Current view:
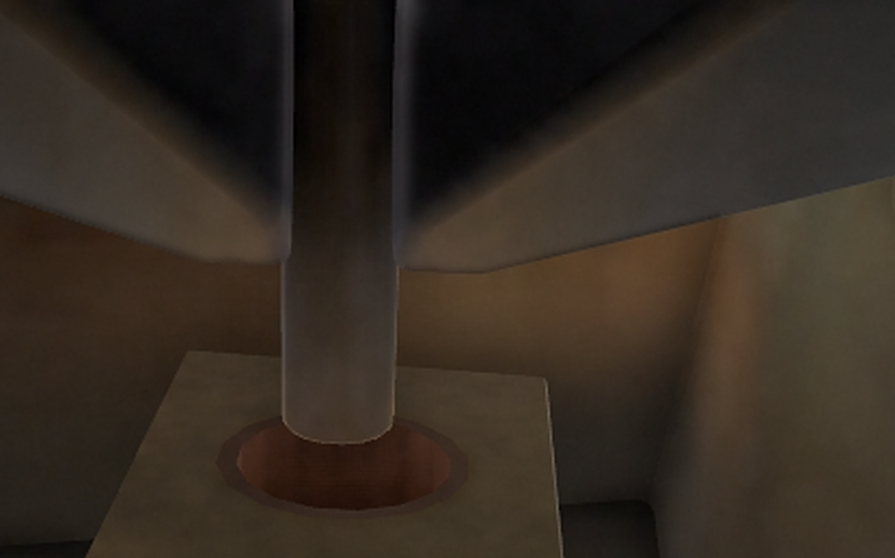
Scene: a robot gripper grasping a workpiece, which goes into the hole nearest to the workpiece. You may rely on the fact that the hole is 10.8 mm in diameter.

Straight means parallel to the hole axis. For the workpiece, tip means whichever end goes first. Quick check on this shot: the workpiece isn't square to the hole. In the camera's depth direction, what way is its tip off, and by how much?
Toward the camera, 4°
